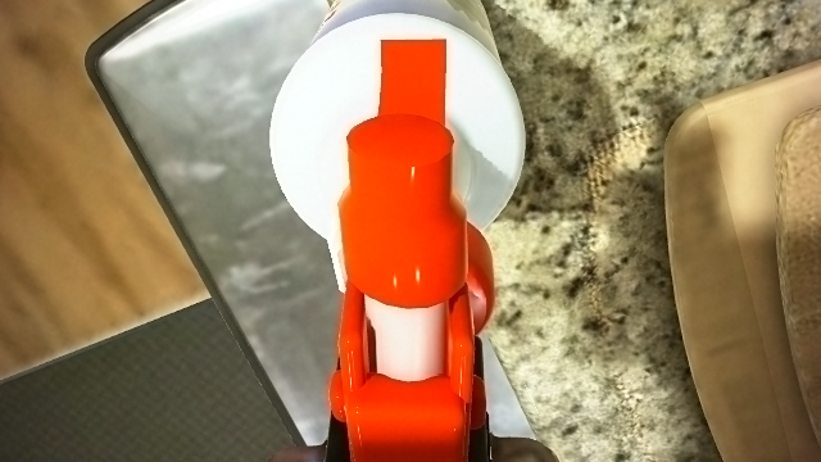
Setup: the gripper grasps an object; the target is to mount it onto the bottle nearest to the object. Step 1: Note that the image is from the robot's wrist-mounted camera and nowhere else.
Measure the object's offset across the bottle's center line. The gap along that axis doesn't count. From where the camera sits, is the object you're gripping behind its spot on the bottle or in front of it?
In front

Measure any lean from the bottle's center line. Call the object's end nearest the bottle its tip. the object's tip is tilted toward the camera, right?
yes

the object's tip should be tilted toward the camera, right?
no

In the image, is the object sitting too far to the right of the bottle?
Yes
